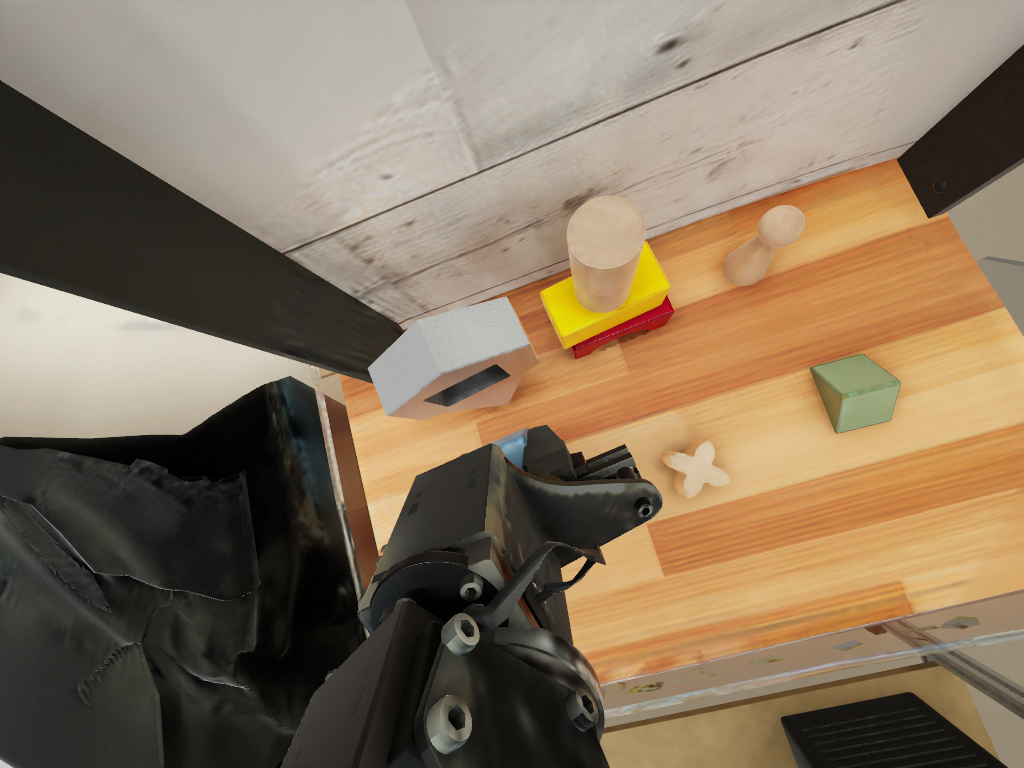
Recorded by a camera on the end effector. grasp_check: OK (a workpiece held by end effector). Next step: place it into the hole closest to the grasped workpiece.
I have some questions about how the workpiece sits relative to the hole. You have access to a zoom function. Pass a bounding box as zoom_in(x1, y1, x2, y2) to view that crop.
zoom_in(370, 320, 540, 490)
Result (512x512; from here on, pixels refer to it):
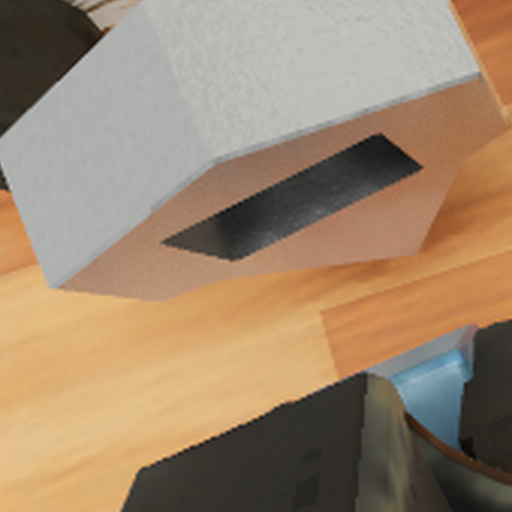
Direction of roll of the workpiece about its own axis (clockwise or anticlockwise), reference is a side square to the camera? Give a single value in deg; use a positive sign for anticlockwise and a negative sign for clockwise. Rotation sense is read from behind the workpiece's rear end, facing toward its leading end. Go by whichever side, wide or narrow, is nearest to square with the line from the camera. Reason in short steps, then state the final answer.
Across its leading end, its midline runs from (284, 411) to (468, 330)
Square to the camera, that would run from (281, 415) to (468, 328)
So it's rolled about 13° anticlockwise
Final answer: +13
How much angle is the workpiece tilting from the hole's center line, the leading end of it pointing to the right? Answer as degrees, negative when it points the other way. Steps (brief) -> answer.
Leading end at (375, 371)
10 mm back along its center line: (403, 433)
If it were straight, that would be at (403, 434)
The difference has a component of 0.4 px to the right
At about 6.87 px/mm, that's 0.4 / 6.87 = 0.1 mm
Its rear end leans asin(0.1 / 10) = 1° that way, so its leading end points to the left
Final answer: -1
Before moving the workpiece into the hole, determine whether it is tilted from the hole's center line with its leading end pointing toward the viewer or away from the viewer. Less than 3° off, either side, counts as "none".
Toward
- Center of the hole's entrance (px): (301, 203)
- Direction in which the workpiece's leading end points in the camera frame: [-0.41, -0.91, 0.01]
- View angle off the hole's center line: 77°
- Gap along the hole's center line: 26.7 mm
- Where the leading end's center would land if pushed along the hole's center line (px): (303, 209)
